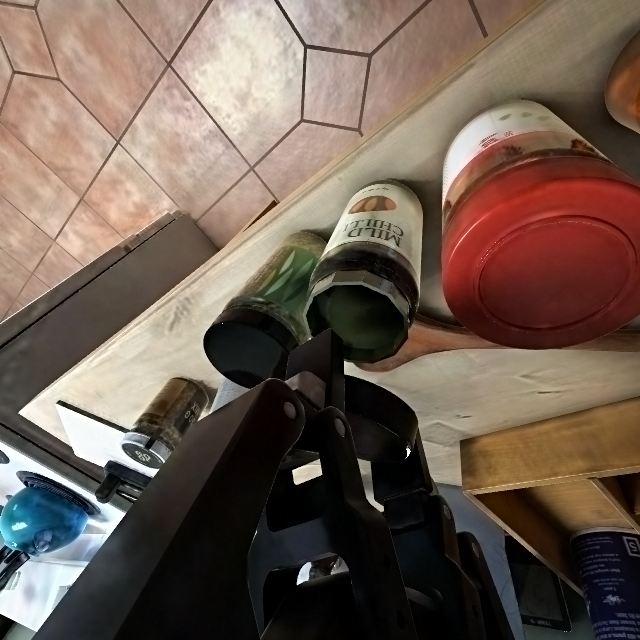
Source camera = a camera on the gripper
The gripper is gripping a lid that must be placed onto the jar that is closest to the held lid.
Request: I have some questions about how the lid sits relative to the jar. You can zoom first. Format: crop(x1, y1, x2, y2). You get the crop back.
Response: crop(190, 220, 470, 500)
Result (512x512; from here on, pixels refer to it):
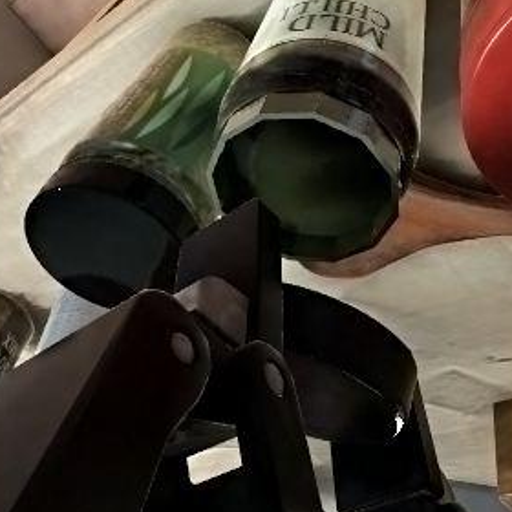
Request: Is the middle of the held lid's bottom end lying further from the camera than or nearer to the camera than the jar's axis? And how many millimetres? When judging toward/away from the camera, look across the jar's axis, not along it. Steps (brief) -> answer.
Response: Leading end at [301, 342], jar at [300, 194]
Gap along the axis ≈ 21.8 mm
Pushed straight on, it lands at [317, 269]
Its miss has a component of 68.4 px further from the camera
Scale that way ≈ 3.09 px/mm
Offset = 68.4 / 3.09 = 22.1 mm
Answer: 22.1 mm further
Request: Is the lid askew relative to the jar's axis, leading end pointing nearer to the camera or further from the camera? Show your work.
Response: If it were straight, the lid would be seen about 54° from end-on
It's seen about 66° from end-on
Its back end leans 66 - 54 = 12° further from the camera, so its leading end points nearer to the camera
Answer: nearer
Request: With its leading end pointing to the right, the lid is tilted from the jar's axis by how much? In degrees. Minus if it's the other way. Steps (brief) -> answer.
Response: Leading end at [301, 342]
10 mm back along its center line: [287, 385]
If it were straight, that would be at [292, 382]
The difference has a component of 4.1 px to the left
At about 4.93 px/mm, that's 4.1 / 4.93 = 0.8 mm
Its back end leans asin(0.8 / 10) = 5° that way, so its leading end points to the right
Answer: +5
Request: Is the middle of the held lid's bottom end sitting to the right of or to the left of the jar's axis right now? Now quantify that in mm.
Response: 7.9 mm right
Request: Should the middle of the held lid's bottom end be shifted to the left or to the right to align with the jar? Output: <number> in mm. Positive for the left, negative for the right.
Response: +7.9
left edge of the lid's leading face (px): [195, 304]
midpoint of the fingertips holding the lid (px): [303, 289]
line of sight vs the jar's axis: 41°
